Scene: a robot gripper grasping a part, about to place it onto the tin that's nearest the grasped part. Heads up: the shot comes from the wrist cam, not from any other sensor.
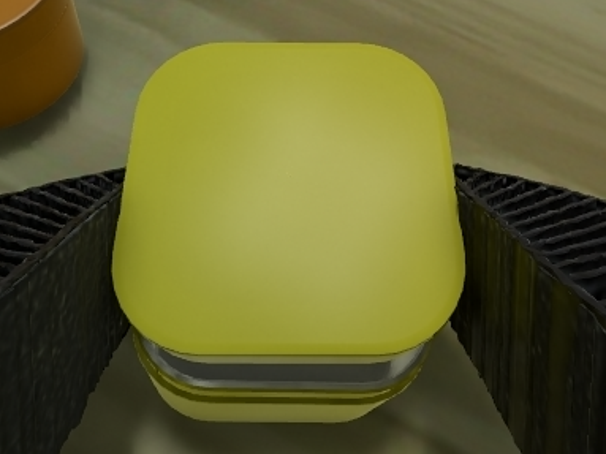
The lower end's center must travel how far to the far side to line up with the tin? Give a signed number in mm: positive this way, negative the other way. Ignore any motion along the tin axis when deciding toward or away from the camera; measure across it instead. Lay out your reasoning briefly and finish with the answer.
Lower end at (290, 199), tin at (289, 237)
Gap along the axis ≈ 7.7 mm
Pushed straight on, it lands at (286, 216)
Its miss has a component of 19.6 px to the far side
Scale that way ≈ 4.92 px/mm
Offset = 19.6 / 4.92 = 4.0 mm
Answer: -4.0
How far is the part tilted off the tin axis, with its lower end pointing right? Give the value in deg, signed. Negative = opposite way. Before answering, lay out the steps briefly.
Lower end at (290, 199)
10 mm back along its center line: (290, 178)
If it were straight, that would be at (296, 173)
The difference has a component of 4.7 px left
At about 5.93 px/mm, that's 4.7 / 5.93 = 0.8 mm
Its back end leans asin(0.8 / 10) = 5° that way, so its lower end points right
Answer: 5
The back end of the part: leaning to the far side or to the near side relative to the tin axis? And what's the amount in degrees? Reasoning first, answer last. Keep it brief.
Lower end at (290, 199)
10 mm back along its center line: (290, 178)
If it were straight, that would be at (296, 173)
The difference has a component of 6.5 px to the near side
At about 5.27 px/mm, that's 6.5 / 5.27 = 1.2 mm
Its back end leans asin(1.2 / 10) = 7° that way, so its lower end points to the far side
Answer: 7° to the near side
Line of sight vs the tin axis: 23°
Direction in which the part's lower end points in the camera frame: [-0.01, 0.50, 0.86]
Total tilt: 8°
